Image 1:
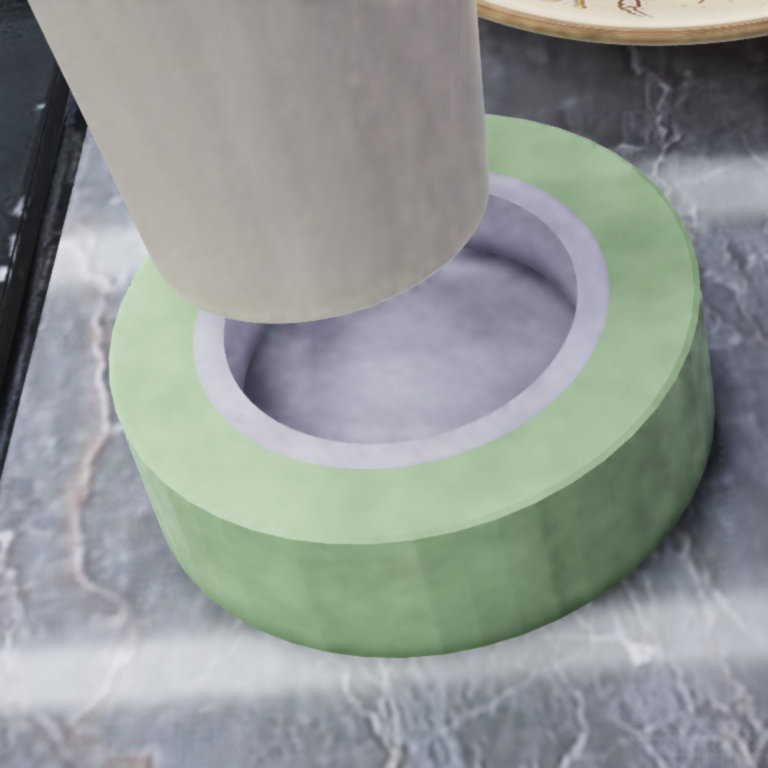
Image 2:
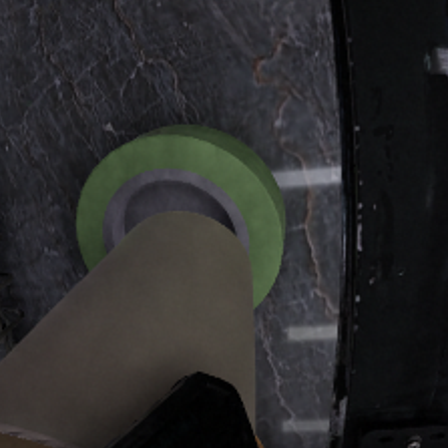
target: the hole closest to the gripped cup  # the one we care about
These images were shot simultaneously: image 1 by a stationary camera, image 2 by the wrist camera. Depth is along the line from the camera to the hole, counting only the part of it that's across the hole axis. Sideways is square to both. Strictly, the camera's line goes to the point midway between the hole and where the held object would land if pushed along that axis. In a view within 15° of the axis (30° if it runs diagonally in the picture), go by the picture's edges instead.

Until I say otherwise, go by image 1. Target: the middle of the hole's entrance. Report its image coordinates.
[399, 308]

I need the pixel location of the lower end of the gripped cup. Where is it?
[322, 222]

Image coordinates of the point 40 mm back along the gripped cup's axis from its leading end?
[271, 29]

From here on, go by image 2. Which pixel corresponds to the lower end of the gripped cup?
[186, 267]

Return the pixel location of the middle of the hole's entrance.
[172, 242]

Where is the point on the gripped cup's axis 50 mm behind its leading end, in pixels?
[157, 340]

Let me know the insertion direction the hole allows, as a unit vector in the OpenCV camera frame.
[0.28, -0.22, 0.94]

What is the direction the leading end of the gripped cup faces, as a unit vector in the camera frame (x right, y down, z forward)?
[0.23, -0.33, 0.91]

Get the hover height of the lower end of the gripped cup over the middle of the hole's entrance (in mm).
18.0 mm

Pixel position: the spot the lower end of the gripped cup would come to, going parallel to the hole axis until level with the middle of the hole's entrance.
[195, 251]

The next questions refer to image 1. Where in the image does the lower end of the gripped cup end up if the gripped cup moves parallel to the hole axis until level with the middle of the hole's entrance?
[341, 293]

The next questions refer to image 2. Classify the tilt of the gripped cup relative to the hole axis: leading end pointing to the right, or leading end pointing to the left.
Left

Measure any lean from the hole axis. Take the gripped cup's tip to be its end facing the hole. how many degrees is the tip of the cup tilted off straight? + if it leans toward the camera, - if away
+5°

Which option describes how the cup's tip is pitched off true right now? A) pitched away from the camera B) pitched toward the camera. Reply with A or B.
B
